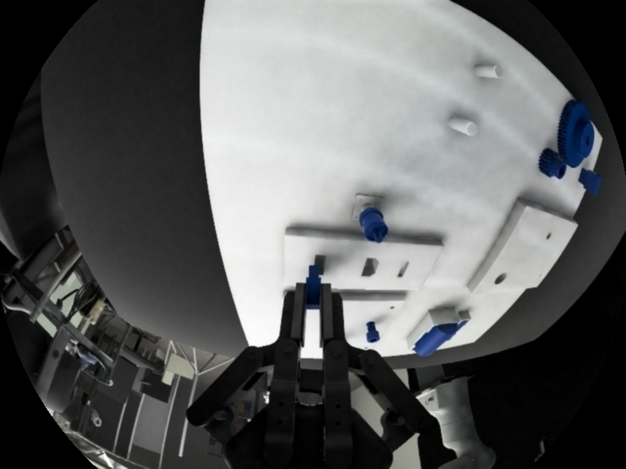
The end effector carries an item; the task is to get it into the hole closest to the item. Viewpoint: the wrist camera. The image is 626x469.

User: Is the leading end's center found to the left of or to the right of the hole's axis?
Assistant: Left
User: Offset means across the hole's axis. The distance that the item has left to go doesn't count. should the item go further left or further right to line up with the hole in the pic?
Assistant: further right
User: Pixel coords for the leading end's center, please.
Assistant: [314, 271]
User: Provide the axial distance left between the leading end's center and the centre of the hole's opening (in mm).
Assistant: 4
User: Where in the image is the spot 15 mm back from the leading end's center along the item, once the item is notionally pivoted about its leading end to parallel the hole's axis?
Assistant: [314, 288]
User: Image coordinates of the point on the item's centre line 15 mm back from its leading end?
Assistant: [313, 291]
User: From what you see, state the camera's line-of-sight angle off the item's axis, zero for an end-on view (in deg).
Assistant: 61
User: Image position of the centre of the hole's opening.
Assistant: [319, 265]
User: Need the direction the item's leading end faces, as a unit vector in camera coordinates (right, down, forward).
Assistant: [0.03, -0.78, 0.62]
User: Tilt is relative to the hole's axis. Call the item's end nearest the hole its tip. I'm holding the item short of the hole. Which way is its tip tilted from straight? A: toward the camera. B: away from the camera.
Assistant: A
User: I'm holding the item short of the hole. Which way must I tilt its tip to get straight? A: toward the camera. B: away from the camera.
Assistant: B
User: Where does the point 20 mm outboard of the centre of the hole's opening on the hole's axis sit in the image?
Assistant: [320, 287]
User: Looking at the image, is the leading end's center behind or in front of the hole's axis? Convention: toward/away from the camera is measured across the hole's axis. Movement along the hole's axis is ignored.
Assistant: Behind
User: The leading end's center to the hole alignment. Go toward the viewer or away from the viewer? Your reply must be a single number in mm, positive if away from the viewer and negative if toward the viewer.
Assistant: -2
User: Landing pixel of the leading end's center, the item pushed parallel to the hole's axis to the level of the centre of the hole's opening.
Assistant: [314, 267]
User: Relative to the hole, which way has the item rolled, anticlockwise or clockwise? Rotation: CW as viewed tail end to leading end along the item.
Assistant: Anticlockwise
